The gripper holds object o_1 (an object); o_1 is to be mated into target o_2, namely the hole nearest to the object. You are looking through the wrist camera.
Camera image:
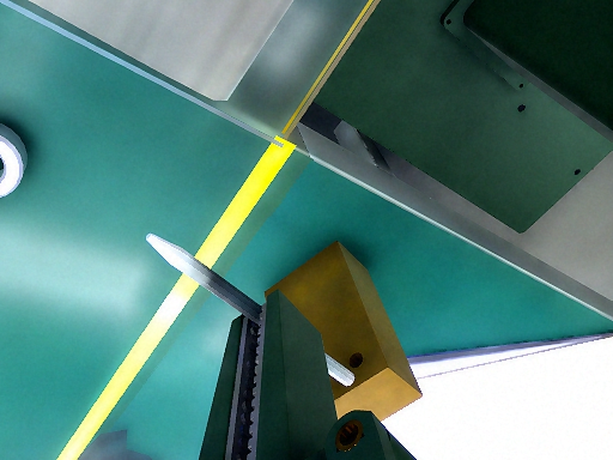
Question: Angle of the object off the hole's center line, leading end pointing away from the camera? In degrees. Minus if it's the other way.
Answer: 1

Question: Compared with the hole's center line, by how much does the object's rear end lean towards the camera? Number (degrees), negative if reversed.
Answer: 1

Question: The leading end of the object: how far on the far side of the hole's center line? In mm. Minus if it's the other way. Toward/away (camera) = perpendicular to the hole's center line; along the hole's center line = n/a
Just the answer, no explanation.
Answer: -4

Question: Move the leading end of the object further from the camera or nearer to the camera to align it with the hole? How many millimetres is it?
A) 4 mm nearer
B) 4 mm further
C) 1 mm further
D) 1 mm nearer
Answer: B

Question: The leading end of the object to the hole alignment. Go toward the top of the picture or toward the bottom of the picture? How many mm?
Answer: 7 mm up
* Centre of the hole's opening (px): (355, 360)
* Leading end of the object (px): (349, 380)
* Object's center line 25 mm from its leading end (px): (312, 353)
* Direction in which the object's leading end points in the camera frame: [0.58, 0.55, 0.61]
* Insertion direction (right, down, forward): [0.59, 0.56, 0.59]
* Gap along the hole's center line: 1 mm
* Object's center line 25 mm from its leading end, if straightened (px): (312, 352)
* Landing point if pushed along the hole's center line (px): (351, 380)
